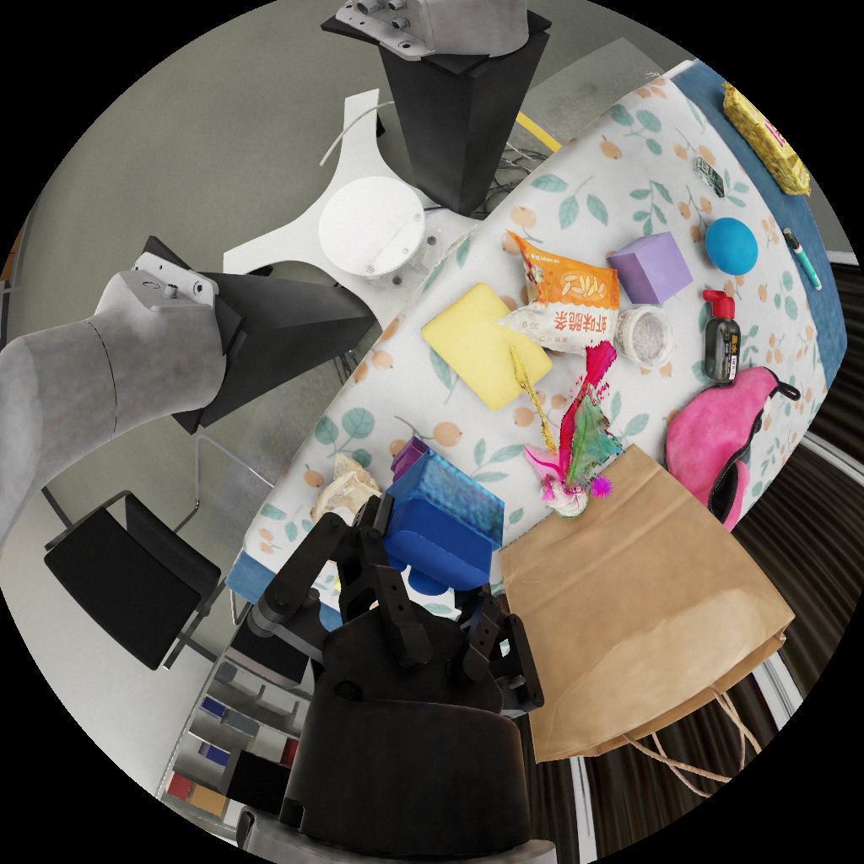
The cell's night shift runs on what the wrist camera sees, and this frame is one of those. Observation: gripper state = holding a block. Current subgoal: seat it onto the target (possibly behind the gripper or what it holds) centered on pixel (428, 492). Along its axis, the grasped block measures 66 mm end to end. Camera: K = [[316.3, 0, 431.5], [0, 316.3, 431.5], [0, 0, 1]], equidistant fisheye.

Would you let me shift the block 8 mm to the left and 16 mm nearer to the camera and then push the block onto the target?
No. That move goes the wrong way. Swing the block's back end 8° to the right and 12° nearer to the camera, pivoting on its leading end. Move the block 8 mm to the left and 16 mm further from the camera. Then guide it straight on.

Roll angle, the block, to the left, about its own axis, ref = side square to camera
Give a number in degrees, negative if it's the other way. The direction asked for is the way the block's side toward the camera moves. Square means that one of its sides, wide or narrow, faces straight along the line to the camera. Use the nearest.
-28

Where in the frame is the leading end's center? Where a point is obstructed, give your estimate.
(439, 500)

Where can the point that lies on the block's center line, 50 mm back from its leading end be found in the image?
(422, 562)

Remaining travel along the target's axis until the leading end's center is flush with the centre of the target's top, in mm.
34 mm

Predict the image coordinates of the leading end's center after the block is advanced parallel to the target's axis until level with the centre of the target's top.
(440, 475)
